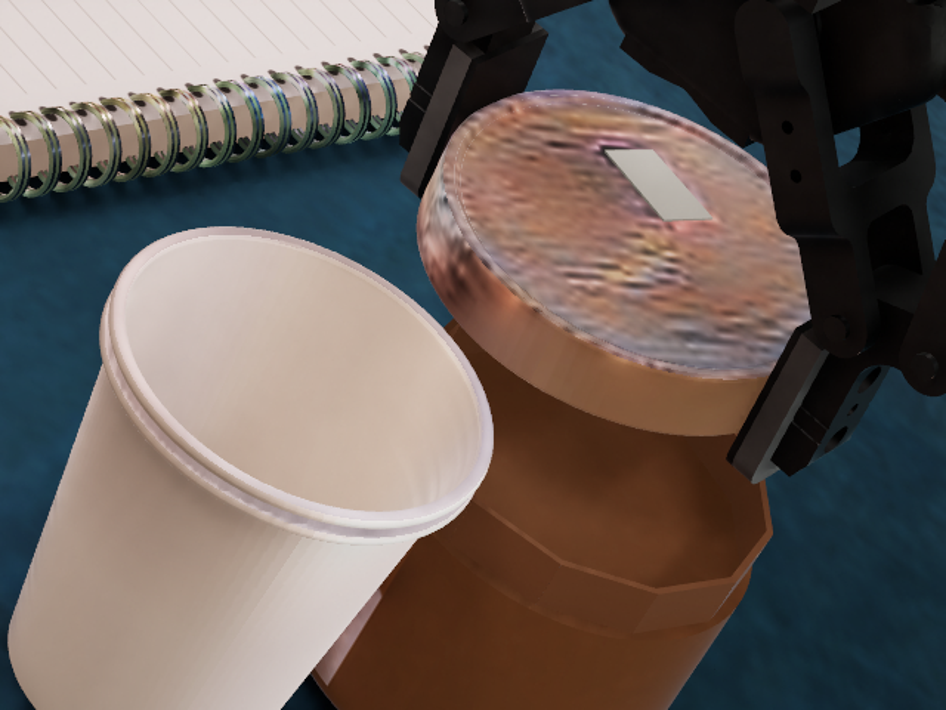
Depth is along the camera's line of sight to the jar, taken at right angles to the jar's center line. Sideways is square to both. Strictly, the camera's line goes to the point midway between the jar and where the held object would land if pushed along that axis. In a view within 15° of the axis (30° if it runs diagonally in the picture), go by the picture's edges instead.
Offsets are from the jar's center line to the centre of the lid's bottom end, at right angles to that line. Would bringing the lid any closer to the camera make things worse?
No
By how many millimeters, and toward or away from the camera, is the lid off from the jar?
24.6 mm away from the camera.
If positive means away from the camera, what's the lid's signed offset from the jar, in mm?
+24.6 mm
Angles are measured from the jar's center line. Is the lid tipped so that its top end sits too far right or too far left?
left
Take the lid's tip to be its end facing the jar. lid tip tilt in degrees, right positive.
5
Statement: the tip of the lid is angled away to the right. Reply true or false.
true
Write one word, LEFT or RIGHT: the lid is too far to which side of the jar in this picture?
LEFT
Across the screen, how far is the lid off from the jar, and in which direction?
12.3 mm to the left
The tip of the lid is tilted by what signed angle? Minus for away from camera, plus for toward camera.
-3°
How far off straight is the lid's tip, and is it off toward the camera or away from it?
3°, away from the camera
